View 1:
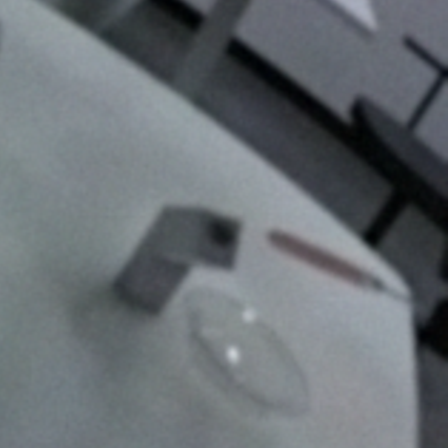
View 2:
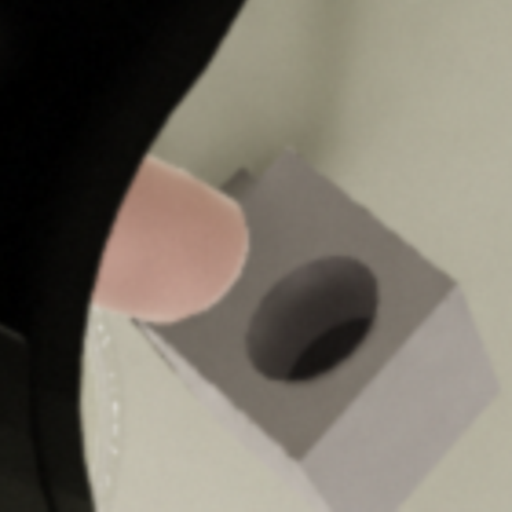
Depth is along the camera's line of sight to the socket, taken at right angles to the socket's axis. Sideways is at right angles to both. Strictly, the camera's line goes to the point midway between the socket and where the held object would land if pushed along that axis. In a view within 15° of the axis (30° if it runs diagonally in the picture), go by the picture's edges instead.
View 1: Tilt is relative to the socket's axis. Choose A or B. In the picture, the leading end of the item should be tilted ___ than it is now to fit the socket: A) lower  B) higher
A
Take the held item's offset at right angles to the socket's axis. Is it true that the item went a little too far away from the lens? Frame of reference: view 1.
Yes
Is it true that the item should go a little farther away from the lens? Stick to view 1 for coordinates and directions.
No
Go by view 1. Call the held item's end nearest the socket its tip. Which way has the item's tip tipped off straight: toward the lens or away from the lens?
Toward the lens, by 14°.
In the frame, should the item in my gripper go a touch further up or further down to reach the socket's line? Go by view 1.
down
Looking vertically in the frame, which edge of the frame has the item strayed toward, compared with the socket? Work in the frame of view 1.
The top edge
